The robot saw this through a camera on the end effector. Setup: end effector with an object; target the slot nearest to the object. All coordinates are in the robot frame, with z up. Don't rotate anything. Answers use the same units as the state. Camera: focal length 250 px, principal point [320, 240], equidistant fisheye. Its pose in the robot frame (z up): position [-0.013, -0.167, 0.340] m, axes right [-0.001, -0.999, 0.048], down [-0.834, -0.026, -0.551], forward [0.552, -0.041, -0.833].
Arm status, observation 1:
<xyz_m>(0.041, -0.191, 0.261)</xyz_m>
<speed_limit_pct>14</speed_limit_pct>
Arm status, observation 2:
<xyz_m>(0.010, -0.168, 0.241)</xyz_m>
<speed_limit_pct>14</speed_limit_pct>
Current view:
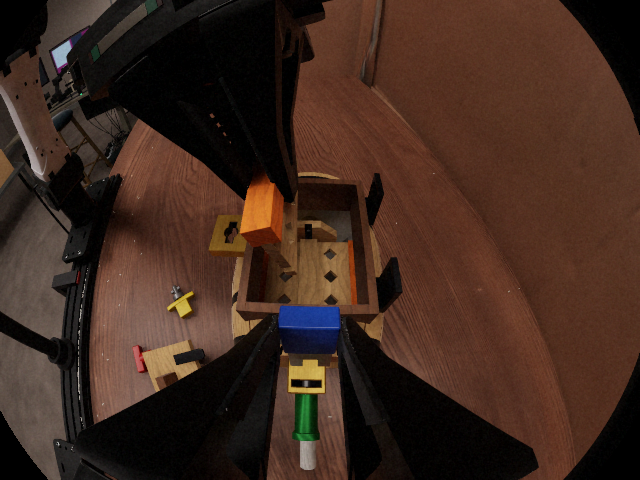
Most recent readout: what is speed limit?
14%
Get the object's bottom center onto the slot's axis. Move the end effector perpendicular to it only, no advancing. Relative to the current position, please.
(-0.010, 0.002, 0.000)
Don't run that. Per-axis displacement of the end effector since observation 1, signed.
(-0.031, 0.023, -0.020)
